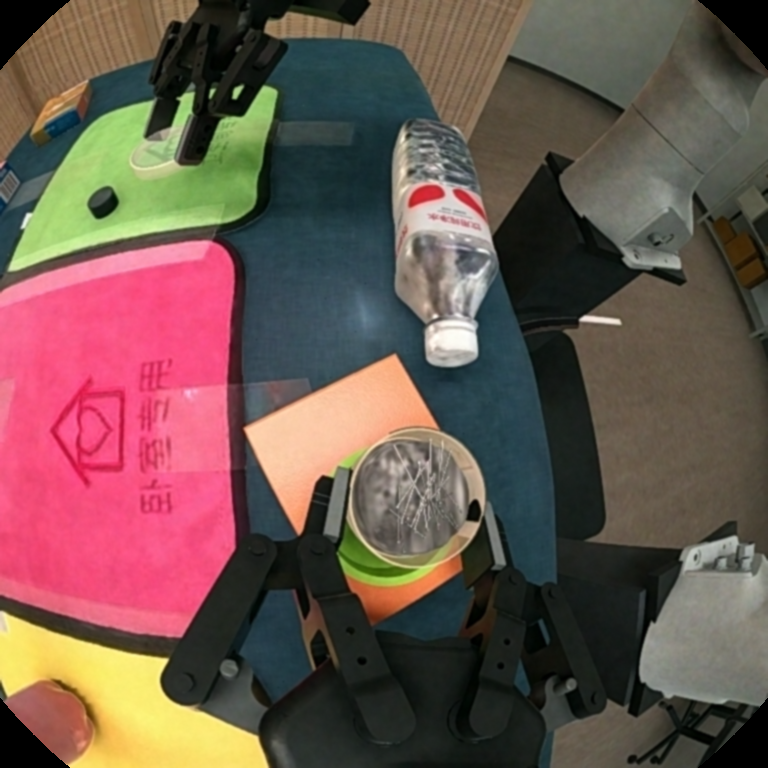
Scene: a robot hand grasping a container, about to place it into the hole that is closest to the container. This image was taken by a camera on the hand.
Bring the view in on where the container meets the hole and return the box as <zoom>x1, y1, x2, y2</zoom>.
<zoom>220, 310, 540, 630</zoom>
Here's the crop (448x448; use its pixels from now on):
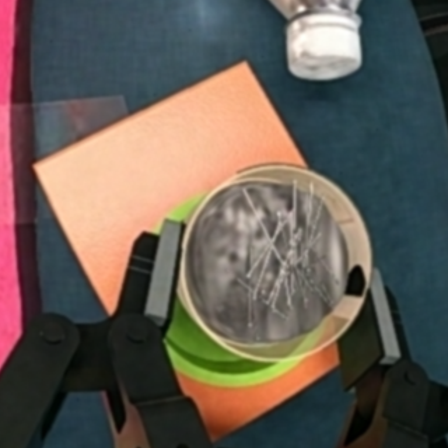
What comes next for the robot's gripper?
Move the container 5.9 mm to the left and 9.3 mm toward the bottom of the picture. Then push it straight in.
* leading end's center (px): (258, 262)
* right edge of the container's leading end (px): (337, 259)
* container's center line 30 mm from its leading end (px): (288, 263)
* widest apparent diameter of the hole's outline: 176 px
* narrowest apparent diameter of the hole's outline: 171 px
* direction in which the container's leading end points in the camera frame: [-0.21, 0.30, 0.93]
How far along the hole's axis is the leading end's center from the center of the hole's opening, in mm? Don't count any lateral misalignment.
Hard to tell from nearly end-on: about 0 to 17 mm. A look from the side would help.
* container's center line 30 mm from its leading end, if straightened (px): (284, 265)
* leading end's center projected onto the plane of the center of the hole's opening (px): (255, 262)
